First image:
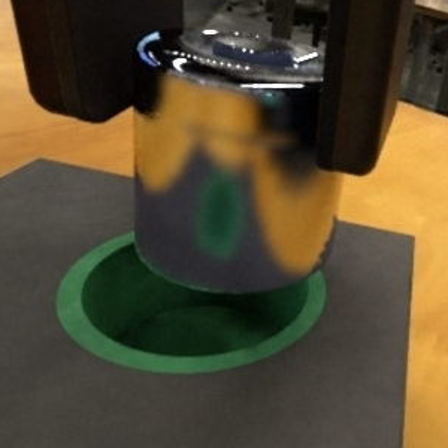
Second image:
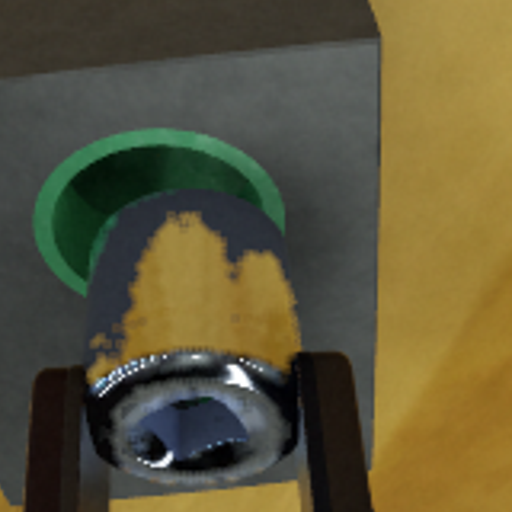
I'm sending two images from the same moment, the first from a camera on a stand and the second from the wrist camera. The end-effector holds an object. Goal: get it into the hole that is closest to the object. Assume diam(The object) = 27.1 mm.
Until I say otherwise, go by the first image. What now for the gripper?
Shift the object 4.3 mm left. Then push it straight in.
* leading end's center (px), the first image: (240, 239)
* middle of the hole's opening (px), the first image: (205, 282)
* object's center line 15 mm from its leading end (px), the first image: (248, 145)
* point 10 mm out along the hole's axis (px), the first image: (209, 226)
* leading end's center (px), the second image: (189, 261)
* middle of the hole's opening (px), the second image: (159, 229)
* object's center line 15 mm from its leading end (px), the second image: (191, 347)
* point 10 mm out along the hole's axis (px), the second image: (160, 280)
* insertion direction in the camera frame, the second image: [-0.13, -0.63, 0.77]
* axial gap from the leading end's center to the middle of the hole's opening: 8.1 mm
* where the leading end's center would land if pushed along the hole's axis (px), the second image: (187, 221)
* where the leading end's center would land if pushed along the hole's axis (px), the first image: (235, 283)
